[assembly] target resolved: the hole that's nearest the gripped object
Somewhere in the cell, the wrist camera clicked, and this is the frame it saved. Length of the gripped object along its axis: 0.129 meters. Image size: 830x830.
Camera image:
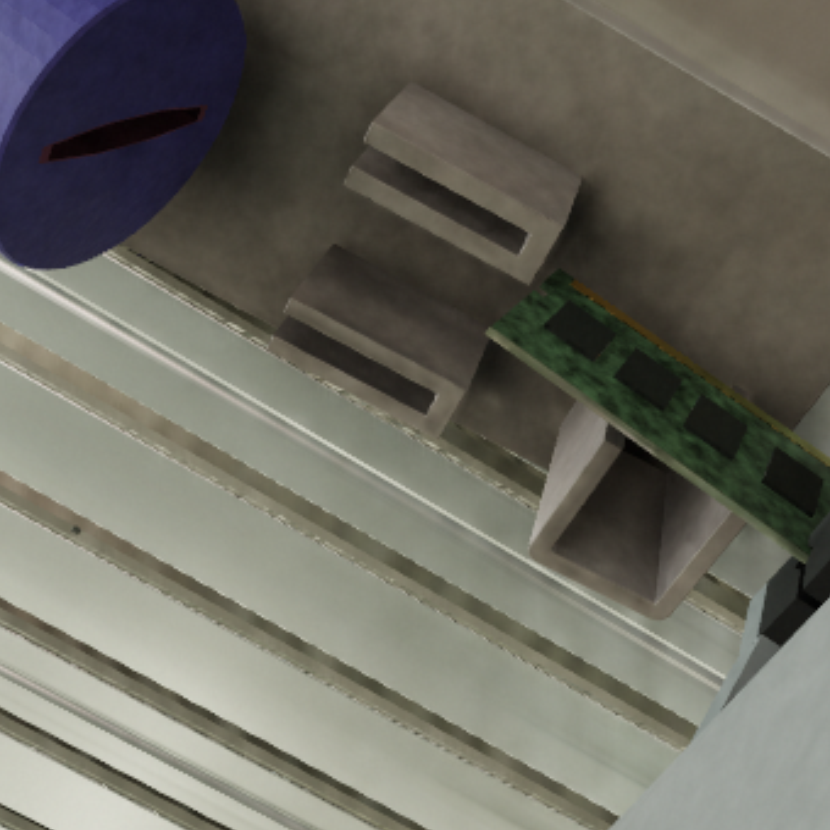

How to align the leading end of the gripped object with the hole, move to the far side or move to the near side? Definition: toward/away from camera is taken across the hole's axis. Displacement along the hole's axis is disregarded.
near side
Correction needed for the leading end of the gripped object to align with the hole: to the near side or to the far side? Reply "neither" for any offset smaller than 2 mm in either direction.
near side
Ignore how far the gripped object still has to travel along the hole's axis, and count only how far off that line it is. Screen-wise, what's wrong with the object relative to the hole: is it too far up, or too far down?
It's too far up on the screen.
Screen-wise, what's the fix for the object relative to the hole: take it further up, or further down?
Take it further down on the screen.
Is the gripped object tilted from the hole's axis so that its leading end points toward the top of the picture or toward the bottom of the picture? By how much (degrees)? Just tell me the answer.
0°
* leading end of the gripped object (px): (524, 298)
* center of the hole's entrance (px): (131, 131)
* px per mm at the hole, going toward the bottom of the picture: 6.5
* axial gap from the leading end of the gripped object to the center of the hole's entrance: 62 mm
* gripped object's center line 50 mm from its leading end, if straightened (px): (780, 479)
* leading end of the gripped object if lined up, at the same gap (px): (455, 365)
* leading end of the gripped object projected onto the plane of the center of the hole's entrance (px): (230, 90)
